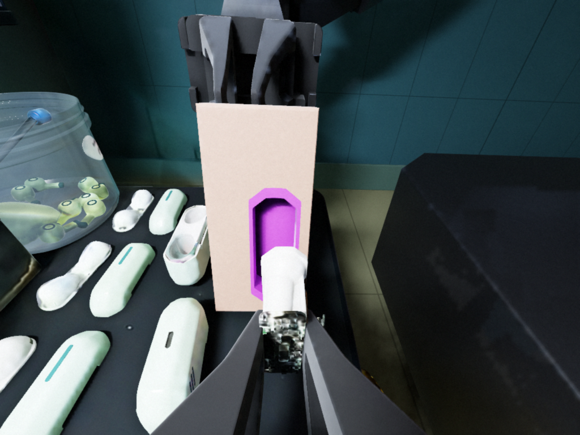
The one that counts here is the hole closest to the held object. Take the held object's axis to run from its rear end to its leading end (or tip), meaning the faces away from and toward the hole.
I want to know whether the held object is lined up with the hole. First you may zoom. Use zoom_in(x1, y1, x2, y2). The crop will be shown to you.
zoom_in(150, 70, 430, 350)
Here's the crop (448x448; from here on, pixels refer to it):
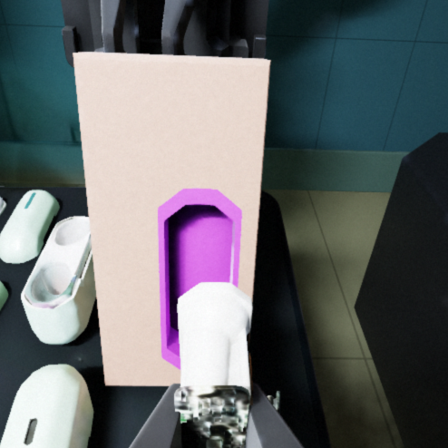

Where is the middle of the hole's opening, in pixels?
(198, 289)

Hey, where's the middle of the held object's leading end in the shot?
(213, 356)

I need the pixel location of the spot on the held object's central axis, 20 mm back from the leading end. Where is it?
(214, 429)

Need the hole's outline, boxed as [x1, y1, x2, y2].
[164, 204, 235, 361]

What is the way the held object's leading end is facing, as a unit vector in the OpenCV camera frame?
[-0.02, -0.62, 0.78]

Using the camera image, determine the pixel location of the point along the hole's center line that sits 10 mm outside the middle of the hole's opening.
(197, 306)

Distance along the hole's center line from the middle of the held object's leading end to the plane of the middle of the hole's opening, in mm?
33.2 mm

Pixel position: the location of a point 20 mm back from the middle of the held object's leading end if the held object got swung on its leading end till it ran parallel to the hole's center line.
(214, 415)

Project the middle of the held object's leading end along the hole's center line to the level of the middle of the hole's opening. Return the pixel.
(213, 291)

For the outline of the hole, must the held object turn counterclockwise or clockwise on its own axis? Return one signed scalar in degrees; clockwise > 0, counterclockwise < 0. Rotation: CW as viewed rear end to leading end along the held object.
1

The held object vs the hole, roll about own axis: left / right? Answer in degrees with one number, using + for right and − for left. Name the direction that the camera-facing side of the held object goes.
-1

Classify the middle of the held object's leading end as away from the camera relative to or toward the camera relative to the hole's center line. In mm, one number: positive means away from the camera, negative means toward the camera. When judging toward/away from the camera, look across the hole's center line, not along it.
0.4

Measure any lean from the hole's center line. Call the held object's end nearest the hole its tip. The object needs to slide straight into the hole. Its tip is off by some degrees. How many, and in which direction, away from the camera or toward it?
14 degrees, toward the camera.

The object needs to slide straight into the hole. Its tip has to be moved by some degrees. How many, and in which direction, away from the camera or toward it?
14 degrees, away from the camera.
